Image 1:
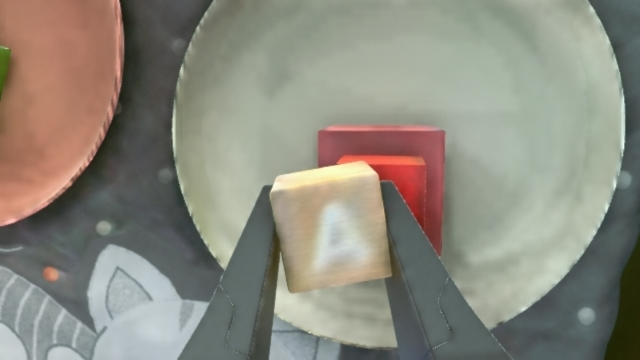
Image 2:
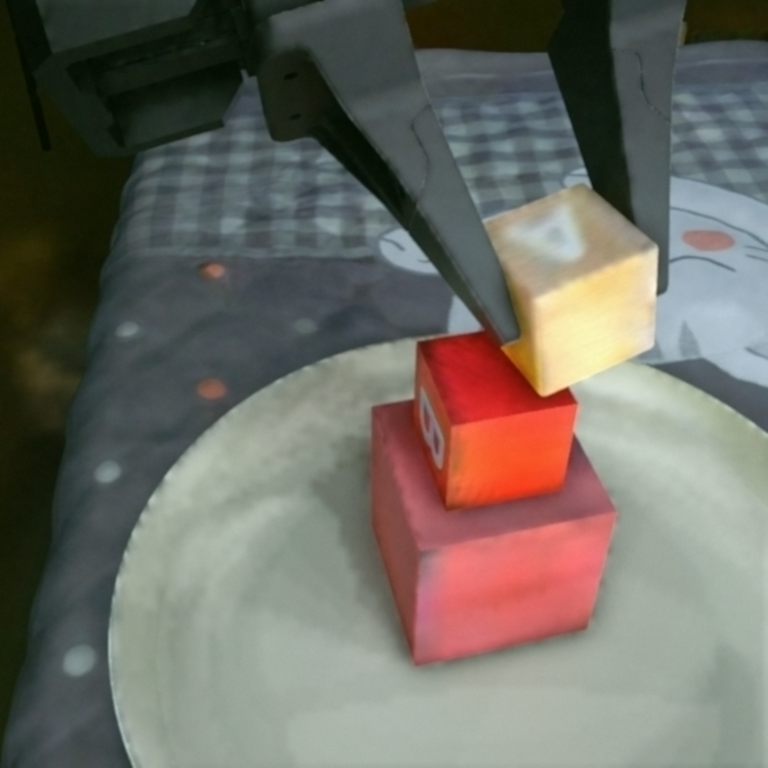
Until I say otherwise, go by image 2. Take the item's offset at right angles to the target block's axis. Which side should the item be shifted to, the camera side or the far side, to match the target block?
The camera side, 6.7 mm.

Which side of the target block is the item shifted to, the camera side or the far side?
The far side, 6.7 mm.

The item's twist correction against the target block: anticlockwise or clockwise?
The twist correction is clockwise.

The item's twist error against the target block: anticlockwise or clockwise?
The twist error is anticlockwise.

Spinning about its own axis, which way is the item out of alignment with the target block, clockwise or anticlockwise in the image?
It's out anticlockwise.

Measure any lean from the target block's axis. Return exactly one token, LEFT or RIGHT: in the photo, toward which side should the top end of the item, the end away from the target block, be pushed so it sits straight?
RIGHT

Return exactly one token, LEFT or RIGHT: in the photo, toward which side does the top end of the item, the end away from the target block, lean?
LEFT

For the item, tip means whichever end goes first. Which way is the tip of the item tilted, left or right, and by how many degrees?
Right, 8.6 degrees

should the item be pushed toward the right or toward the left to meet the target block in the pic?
toward the left

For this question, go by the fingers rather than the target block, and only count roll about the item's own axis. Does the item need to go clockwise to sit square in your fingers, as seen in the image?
Yes

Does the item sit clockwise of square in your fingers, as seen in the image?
No

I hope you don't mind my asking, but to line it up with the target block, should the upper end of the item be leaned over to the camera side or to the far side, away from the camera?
Far side
